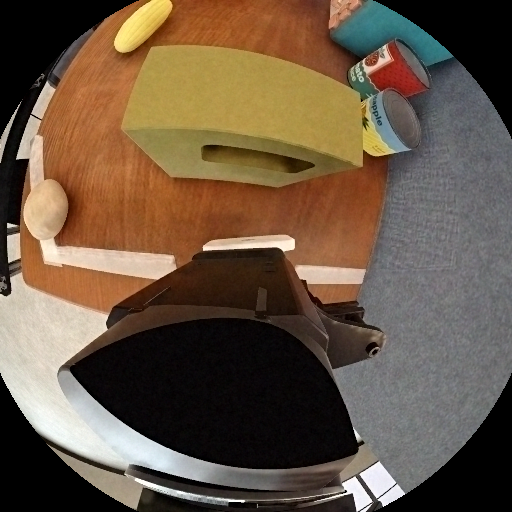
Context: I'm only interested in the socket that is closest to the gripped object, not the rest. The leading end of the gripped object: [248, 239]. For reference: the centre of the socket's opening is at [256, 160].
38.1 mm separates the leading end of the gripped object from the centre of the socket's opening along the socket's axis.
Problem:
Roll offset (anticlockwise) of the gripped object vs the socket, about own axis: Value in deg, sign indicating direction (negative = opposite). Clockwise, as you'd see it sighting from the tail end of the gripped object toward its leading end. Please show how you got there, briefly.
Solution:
Across its leading end, its midline runs from [205, 243] to [291, 236]
Matched to the socket, that would run from [204, 244] to [288, 235]
So it's rolled about 12° anticlockwise
Answer: 12
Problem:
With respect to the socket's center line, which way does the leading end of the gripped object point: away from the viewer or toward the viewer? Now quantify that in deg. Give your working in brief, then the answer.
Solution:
If it were straight, the gripped object would be seen about 97° from end-on
It's seen about 98° from end-on
Its tail end leans 98 - 97 = 1° away from the viewer, so its leading end points toward the viewer
Answer: 1 deg toward
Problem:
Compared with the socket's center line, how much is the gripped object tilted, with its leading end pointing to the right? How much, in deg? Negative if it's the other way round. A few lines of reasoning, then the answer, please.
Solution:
Leading end at [248, 239]
10 mm back along its center line: [249, 257]
If it were straight, that would be at [246, 257]
The difference has a component of 3.0 px to the right
At about 1.8 px/mm, that's 3.0 / 1.8 = 1.7 mm
Its tail end leans asin(1.7 / 10) = 10° that way, so its leading end points to the left
Answer: -10
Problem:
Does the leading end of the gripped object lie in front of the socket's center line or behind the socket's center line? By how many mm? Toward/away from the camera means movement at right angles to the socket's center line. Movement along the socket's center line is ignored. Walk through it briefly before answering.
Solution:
Leading end at [248, 239], socket at [256, 160]
Gap along the axis ≈ 38.1 mm
Pushed straight in, it lands at [255, 170]
Its miss has a component of 10.1 px away from the viewer
Scale that way ≈ 0.5 px/mm
Offset = 10.1 / 0.5 = 20.2 mm
Answer: 20.2 mm behind
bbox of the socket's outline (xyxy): [200, 143, 320, 174]
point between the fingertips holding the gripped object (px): [253, 290]
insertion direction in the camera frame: [0.10, -0.97, -0.21]
